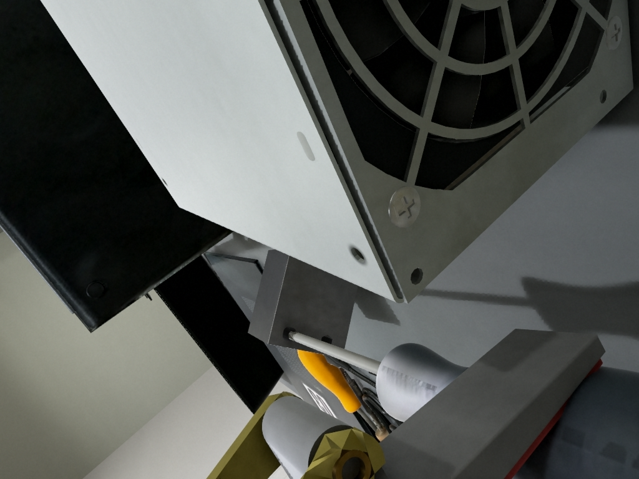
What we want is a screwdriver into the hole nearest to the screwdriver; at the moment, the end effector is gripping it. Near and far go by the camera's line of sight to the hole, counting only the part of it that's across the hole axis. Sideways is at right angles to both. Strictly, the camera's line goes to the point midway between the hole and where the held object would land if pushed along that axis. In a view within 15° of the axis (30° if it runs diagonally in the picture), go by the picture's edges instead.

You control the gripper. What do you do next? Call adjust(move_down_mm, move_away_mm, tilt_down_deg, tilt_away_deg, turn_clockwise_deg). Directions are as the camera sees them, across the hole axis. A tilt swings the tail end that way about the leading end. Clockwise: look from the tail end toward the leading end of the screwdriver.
adjust(0.1, 0.2, 1, -1, 0)

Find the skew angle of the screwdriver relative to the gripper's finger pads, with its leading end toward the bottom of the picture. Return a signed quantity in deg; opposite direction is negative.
-3
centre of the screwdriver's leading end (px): (289, 334)
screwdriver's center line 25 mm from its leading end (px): (304, 340)
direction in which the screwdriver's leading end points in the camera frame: [-0.42, 0.06, 0.91]
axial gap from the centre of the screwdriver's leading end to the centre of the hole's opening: 1.3 mm
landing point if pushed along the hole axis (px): (289, 333)
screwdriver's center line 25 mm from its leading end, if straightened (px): (304, 340)
